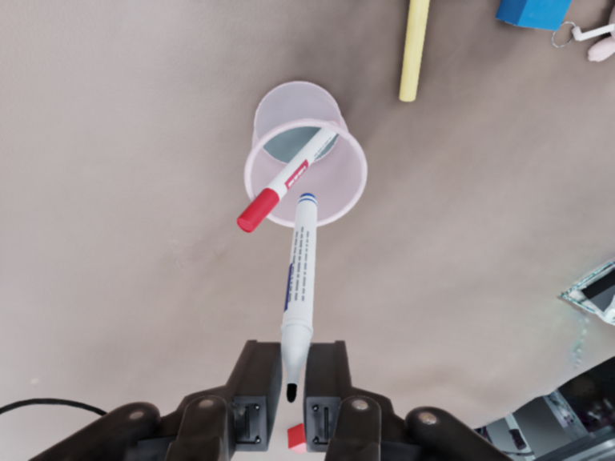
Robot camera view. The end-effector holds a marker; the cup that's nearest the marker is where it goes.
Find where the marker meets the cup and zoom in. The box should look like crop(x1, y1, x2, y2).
crop(190, 80, 420, 310)
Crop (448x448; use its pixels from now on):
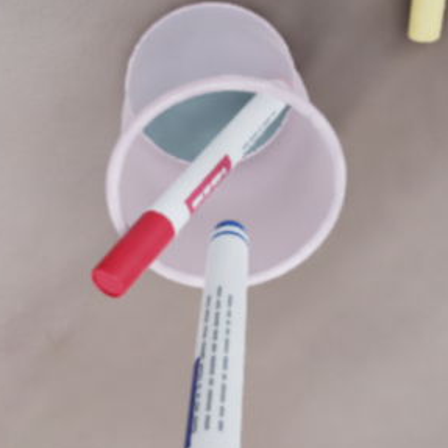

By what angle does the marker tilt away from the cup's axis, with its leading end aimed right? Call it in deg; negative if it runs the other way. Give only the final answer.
8

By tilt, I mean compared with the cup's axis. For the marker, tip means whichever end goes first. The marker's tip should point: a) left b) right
a

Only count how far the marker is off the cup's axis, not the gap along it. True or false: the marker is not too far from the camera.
False

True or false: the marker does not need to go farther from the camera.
True

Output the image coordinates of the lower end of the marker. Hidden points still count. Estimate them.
(229, 233)

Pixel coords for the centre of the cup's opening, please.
(228, 195)

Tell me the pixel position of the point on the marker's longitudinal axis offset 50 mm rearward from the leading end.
(221, 329)

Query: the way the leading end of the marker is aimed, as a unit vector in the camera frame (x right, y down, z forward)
[0.05, -0.63, 0.77]

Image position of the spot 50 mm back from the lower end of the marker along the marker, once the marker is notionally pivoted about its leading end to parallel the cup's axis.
(246, 326)

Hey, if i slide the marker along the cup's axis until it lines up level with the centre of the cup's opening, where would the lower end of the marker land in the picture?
(224, 201)
